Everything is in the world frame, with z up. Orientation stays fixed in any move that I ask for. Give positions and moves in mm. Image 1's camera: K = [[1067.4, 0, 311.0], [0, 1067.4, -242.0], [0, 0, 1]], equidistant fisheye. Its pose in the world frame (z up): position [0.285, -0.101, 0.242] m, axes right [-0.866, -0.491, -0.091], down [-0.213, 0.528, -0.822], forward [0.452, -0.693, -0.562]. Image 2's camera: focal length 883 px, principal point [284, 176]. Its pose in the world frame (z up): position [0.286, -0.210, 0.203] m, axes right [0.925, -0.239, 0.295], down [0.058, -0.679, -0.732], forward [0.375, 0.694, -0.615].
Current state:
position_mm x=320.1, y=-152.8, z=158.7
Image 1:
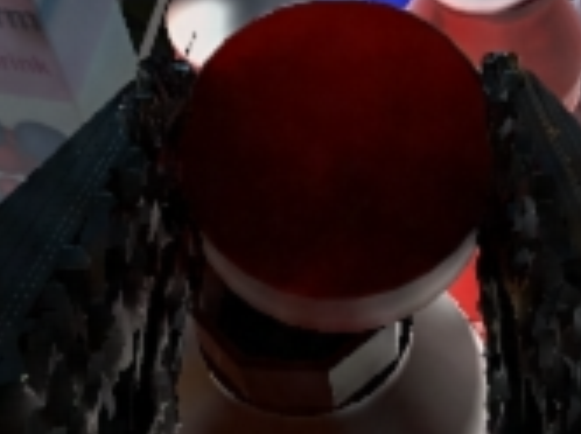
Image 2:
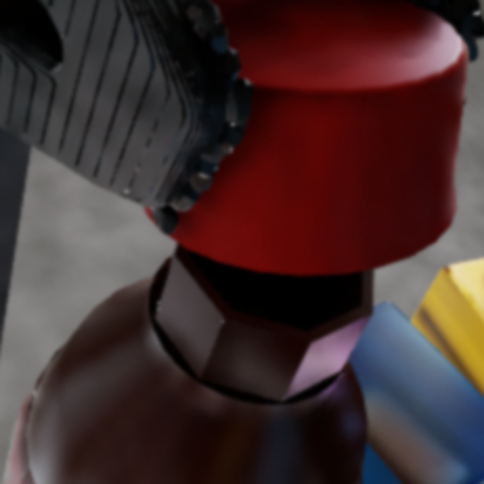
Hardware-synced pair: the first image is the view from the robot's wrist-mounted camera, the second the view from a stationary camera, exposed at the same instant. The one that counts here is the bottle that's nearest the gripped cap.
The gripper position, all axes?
x=320.1, y=-152.8, z=158.7

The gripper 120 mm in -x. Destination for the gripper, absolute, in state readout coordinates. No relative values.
x=200.1, y=-152.8, z=158.7
